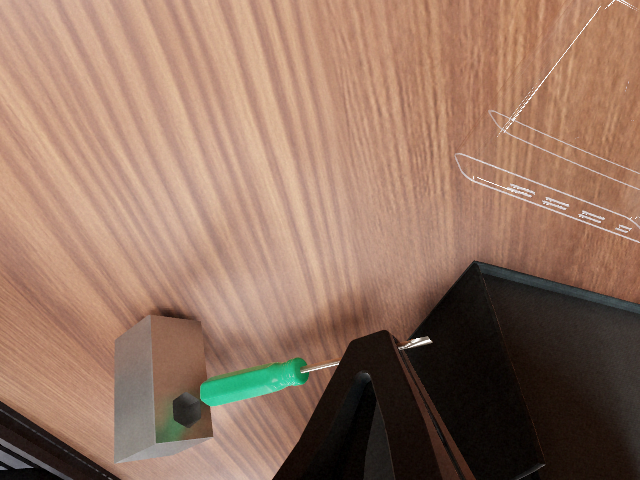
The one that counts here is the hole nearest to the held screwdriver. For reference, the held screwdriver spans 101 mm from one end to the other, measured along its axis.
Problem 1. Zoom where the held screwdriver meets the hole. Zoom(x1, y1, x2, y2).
zoom(140, 280, 310, 450)
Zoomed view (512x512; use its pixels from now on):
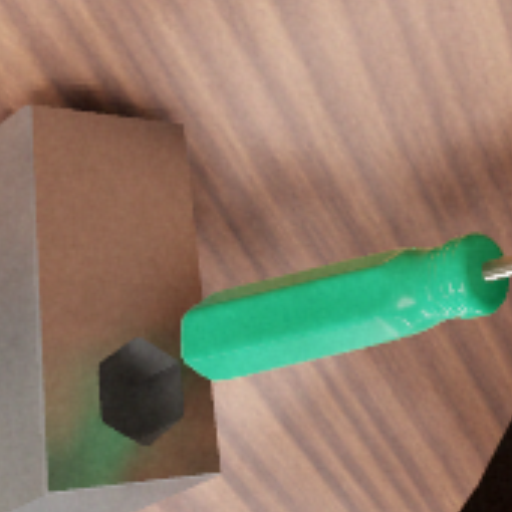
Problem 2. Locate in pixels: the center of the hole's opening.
[141, 390]
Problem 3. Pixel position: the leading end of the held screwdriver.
[202, 339]
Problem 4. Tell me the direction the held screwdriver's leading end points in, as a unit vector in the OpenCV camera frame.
[-0.79, 0.34, 0.51]
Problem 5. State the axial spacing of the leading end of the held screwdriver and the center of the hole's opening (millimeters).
5.5
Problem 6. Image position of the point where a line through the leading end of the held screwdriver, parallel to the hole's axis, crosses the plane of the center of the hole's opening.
[178, 352]
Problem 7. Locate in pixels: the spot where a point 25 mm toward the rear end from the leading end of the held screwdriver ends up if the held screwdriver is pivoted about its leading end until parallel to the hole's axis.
[321, 277]
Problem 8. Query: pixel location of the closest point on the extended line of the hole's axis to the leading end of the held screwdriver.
[166, 378]
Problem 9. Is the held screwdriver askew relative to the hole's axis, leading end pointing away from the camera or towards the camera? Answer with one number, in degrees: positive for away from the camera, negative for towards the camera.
1
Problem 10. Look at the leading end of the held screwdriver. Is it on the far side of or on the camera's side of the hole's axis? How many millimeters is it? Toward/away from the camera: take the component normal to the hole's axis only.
7.7 mm to the far side
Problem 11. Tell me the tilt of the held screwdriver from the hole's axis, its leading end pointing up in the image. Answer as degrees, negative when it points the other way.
9
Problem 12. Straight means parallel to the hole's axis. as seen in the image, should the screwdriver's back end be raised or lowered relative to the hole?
it should be raised.
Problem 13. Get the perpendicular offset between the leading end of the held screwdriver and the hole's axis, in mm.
8.1
